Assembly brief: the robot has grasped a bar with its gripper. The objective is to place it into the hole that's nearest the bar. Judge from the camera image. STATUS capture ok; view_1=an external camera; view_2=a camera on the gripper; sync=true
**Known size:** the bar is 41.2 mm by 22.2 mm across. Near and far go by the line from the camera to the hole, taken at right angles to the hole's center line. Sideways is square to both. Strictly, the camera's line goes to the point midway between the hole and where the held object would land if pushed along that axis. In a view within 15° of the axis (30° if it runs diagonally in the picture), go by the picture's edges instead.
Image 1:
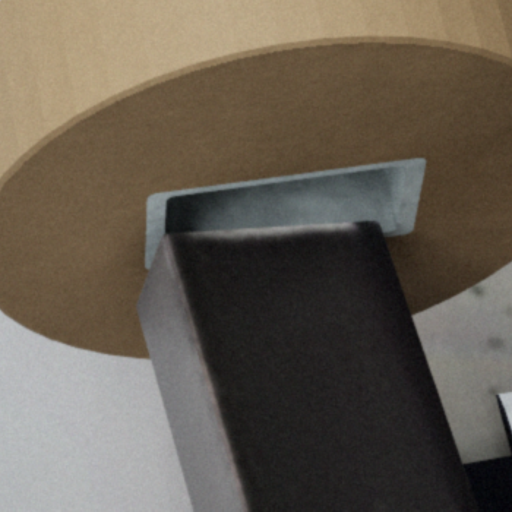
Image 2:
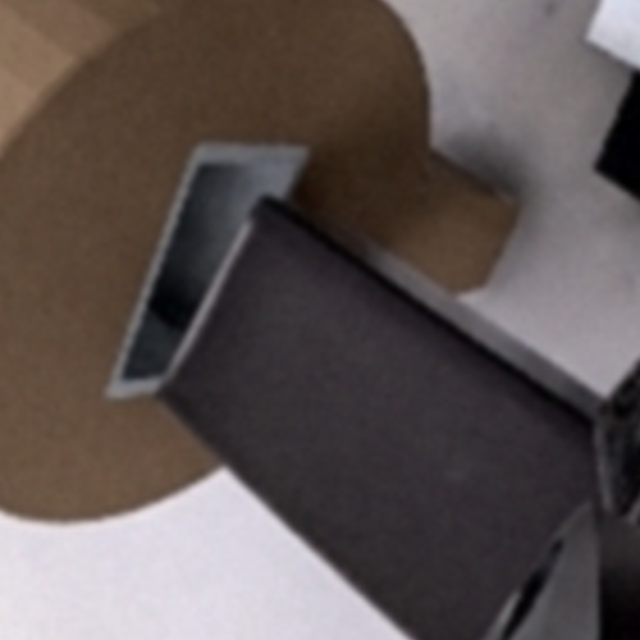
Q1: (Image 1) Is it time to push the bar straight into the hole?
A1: No. Swing the bar's tail end 5° left and 5° to the far side, pivoting on its leading end. Turn it 13° counterclockwise, as seen from its tail end. Move the bar 6.4 mm right and 7.8 mm to the near side. Then guide it straight in.
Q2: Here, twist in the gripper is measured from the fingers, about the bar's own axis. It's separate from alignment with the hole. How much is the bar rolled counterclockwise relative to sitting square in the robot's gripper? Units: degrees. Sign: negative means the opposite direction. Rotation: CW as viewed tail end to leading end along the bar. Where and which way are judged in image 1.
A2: 0
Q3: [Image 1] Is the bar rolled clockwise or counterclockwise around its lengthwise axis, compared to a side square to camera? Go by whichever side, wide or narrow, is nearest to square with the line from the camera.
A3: clockwise
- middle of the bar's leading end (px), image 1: (256,261)
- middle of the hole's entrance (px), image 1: (283,214)
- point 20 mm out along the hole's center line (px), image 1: (305,313)
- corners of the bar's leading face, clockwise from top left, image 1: (160,230), (380,216), (347,290), (133,305)
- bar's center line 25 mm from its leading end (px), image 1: (292,377)
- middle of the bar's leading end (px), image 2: (247,307)
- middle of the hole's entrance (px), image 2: (207,273)
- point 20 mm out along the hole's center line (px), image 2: (284,337)
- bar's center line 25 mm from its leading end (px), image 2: (337,380)
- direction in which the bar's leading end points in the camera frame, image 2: [-0.62, -0.39, 0.68]
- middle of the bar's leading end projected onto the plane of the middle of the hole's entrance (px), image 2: (233,295)
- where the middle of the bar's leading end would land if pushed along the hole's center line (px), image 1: (252,242)
